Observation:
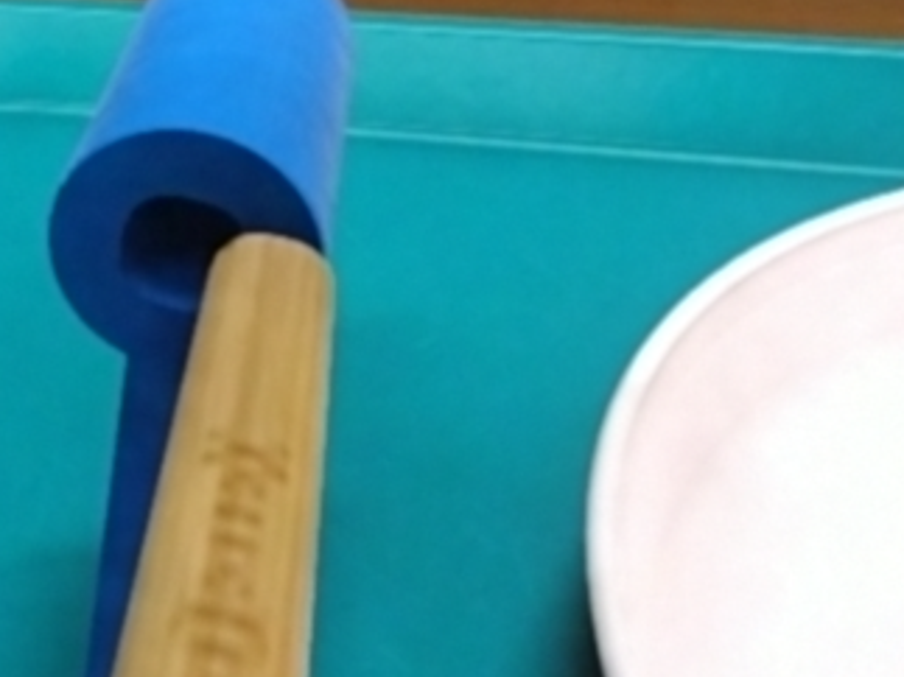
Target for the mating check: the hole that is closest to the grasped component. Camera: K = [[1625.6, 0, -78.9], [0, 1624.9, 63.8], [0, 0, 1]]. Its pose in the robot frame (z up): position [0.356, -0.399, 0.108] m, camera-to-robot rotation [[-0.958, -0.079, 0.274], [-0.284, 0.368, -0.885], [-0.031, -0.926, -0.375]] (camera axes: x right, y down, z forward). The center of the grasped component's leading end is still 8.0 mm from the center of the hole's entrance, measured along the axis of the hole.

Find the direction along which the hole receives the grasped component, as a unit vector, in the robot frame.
[0.00, -1.00, 0.00]
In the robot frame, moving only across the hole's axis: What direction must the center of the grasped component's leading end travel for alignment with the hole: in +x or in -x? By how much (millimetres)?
6.2 mm +x
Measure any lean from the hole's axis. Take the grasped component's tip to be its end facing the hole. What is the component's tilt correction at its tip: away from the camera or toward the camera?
The tip needs 2° toward the camera.
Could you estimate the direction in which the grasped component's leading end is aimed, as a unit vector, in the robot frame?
[0.02, -1.00, -0.03]
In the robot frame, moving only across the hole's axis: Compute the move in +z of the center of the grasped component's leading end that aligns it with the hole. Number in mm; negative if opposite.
-3.1
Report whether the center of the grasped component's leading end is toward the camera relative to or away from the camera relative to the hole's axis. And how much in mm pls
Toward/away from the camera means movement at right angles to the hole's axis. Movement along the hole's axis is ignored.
4.1 mm toward
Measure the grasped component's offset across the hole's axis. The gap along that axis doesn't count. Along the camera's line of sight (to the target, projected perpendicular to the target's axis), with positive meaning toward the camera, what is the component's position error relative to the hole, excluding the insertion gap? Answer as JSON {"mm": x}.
{"mm": 4.1}
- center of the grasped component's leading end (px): (270, 283)
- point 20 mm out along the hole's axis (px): (129, 430)
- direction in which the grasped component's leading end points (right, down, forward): [0.27, -0.34, 0.90]
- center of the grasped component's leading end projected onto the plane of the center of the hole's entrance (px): (282, 220)
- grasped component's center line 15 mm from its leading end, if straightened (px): (242, 429)
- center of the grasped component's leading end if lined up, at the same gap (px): (163, 317)
